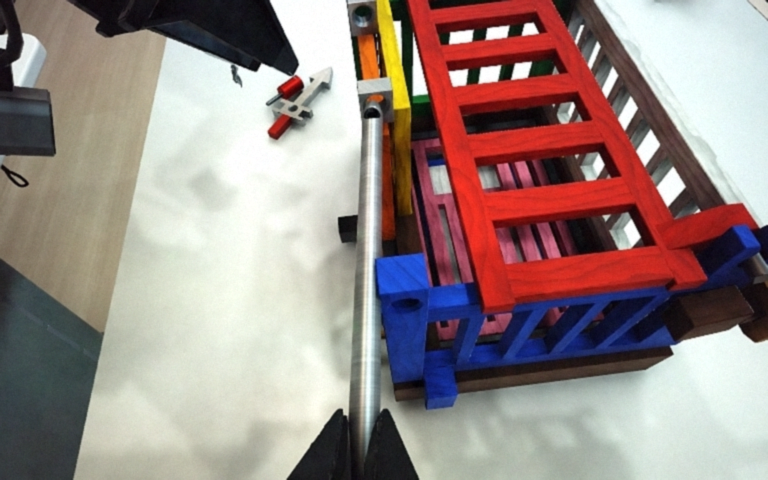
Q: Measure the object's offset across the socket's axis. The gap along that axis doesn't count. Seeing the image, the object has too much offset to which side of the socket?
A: The left
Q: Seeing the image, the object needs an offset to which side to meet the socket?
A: The right
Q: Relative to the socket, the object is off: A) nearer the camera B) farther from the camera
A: A
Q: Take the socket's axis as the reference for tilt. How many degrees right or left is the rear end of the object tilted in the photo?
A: 6° left.
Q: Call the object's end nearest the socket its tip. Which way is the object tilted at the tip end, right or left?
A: Right
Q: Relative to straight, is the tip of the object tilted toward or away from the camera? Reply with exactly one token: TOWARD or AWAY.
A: AWAY
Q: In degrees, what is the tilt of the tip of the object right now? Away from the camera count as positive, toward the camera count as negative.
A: +3°
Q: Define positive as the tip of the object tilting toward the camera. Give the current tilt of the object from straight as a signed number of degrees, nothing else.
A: -3
